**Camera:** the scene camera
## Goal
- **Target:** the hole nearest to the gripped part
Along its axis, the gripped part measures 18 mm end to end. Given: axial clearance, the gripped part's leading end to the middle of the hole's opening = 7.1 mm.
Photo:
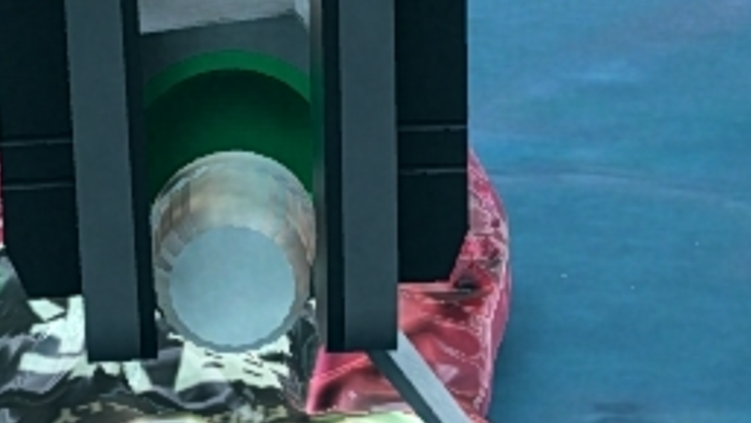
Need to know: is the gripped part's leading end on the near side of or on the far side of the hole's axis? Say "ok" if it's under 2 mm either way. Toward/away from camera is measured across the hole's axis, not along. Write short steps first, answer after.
Leading end at (232, 229), hole at (228, 167)
Gap along the axis ≈ 7.1 mm
Pushed straight in, it lands at (231, 209)
Its miss has a component of 42.0 px to the far side
Scale that way ≈ 9.93 px/mm
Offset = 42.0 / 9.93 = 4.2 mm
So: far side

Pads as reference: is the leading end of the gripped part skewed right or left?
right
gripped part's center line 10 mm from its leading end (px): (231, 260)
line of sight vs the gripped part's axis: 17°
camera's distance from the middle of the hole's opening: 48.7 cm
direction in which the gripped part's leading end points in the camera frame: [-0.05, -0.34, 0.94]
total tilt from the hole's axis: 1°
